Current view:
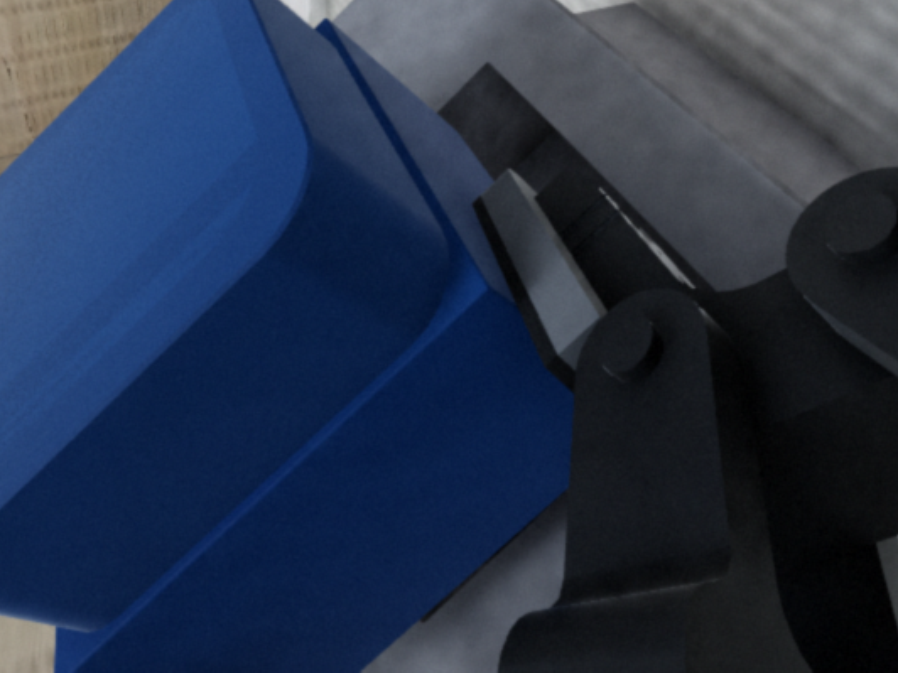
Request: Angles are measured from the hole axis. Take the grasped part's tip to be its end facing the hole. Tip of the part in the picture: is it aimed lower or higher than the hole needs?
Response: lower
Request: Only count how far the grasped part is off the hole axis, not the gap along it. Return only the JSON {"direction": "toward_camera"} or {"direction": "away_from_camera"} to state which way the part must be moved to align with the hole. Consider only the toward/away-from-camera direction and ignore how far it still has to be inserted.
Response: {"direction": "toward_camera"}
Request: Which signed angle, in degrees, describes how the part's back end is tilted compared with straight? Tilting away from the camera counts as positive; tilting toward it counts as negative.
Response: +10°
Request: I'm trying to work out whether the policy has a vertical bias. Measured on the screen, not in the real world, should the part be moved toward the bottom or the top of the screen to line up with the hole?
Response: Top
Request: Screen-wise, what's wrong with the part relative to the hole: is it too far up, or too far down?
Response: It's too far down on the screen.
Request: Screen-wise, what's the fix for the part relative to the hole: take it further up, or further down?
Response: Take it further up on the screen.
